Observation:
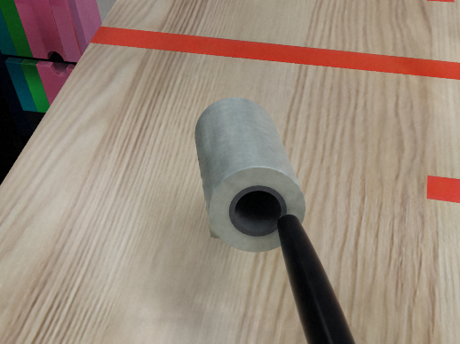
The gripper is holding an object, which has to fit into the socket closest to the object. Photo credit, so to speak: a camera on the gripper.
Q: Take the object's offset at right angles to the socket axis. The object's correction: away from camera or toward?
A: Toward the camera.
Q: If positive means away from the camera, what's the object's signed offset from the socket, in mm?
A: +1.8 mm
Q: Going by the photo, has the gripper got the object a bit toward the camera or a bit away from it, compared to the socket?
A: A bit away from the camera, 1.8 mm.
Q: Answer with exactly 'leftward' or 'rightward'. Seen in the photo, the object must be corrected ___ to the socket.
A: leftward
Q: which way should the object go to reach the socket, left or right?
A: left
